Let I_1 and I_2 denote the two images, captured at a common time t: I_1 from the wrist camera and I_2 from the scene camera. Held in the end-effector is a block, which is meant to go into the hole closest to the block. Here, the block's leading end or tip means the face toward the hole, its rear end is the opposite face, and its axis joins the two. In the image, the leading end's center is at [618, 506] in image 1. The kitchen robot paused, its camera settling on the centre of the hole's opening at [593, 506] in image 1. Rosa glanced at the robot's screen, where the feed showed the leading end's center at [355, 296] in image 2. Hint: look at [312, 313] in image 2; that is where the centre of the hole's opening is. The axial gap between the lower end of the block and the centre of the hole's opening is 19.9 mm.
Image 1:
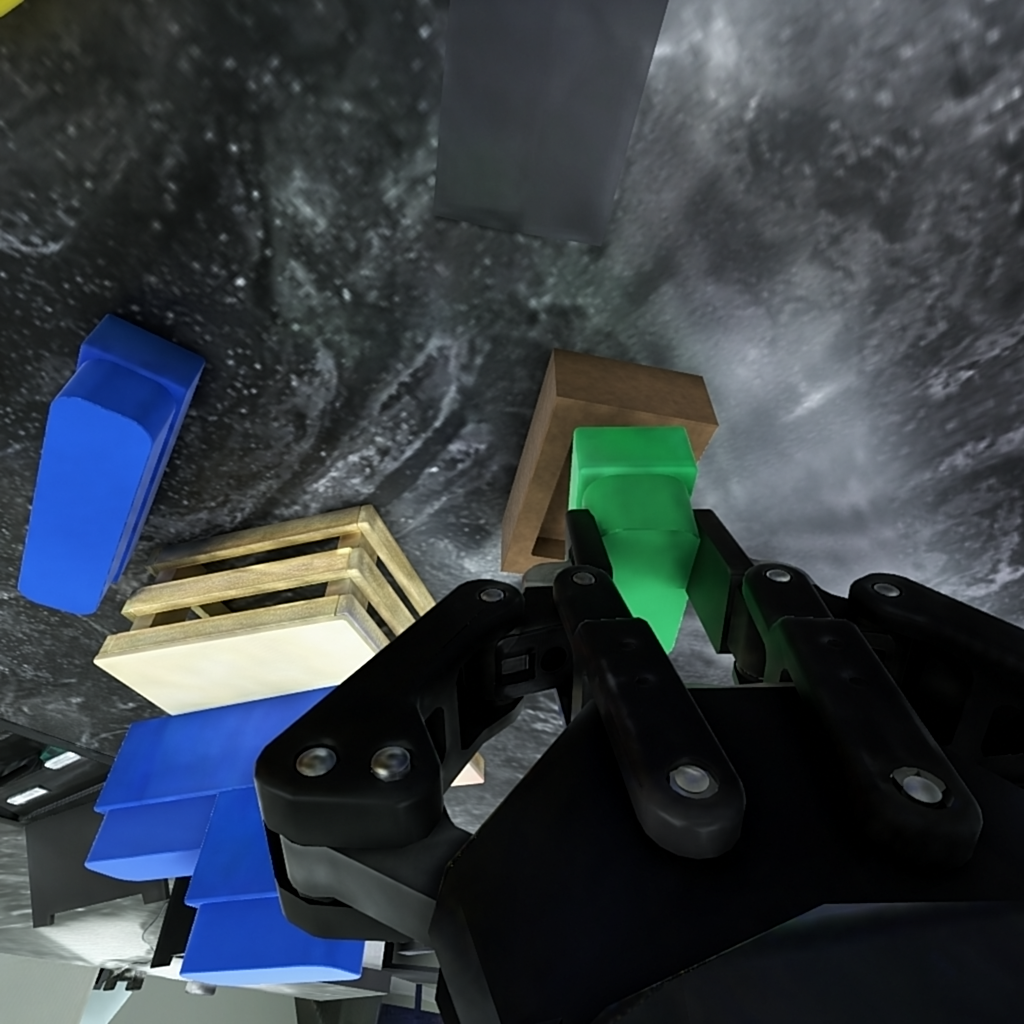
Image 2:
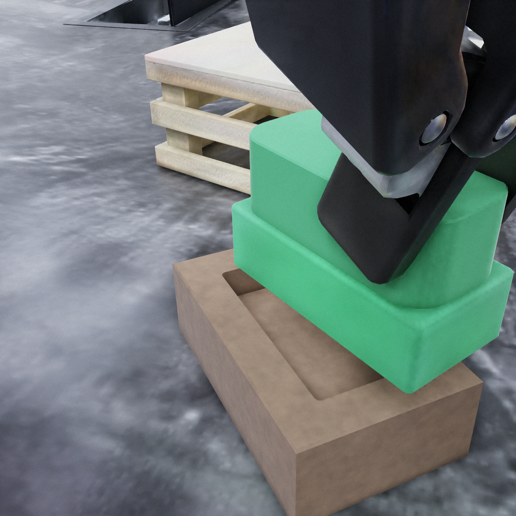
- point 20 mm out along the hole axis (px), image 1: [598, 548]
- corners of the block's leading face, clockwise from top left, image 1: [574, 426], [686, 425], [653, 569], [564, 570]
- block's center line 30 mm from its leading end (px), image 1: [630, 580]
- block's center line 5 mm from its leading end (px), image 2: [356, 280]
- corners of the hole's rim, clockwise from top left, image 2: [220, 273], [309, 249], [425, 363], [317, 401]
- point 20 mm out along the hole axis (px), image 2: [314, 255]
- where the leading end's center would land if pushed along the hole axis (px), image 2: [351, 357]
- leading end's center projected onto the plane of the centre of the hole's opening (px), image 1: [612, 463]

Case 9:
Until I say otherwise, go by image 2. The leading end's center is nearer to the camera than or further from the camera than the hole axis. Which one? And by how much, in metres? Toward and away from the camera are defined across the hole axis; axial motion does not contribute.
nearer, 0.0182 m

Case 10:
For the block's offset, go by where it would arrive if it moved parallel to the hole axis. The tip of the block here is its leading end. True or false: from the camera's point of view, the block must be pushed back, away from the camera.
True

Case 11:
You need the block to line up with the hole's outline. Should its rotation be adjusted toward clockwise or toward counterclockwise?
It should be adjusted toward clockwise.

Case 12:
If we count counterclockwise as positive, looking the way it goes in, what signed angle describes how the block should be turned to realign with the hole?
-13°

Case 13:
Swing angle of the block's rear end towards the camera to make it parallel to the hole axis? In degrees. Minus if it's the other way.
-1

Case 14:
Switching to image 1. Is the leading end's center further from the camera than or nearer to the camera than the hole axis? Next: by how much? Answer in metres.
nearer, 0.0198 m
